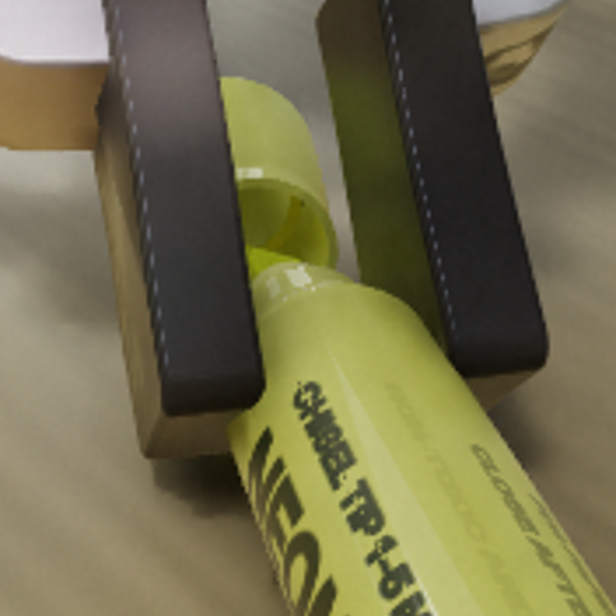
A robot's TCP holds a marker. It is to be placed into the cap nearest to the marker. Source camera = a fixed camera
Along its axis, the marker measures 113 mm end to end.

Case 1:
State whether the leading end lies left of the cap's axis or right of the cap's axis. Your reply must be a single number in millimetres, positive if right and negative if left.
0
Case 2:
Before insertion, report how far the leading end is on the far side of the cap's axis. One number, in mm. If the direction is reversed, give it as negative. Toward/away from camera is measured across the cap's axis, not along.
0
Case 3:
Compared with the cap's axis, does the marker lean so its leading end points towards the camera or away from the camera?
Towards
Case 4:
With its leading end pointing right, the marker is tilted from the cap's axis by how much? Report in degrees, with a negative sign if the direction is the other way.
-3
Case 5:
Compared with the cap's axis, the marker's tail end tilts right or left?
Right
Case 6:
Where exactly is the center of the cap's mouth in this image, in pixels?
(254, 256)
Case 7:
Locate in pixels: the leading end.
(255, 260)
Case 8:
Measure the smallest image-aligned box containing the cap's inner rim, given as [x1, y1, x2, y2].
[180, 187, 328, 323]
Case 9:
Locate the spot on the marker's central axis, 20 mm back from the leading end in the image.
(310, 371)
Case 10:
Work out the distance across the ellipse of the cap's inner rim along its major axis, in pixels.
150
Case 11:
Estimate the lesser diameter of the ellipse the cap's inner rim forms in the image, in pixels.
135
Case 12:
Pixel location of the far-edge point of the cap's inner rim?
(277, 320)
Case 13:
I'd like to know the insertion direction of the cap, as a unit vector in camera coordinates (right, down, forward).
[-0.11, -0.31, 0.94]
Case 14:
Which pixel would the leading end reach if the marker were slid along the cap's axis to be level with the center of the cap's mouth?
(253, 256)
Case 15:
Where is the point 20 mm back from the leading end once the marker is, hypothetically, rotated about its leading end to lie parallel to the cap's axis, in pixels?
(294, 370)
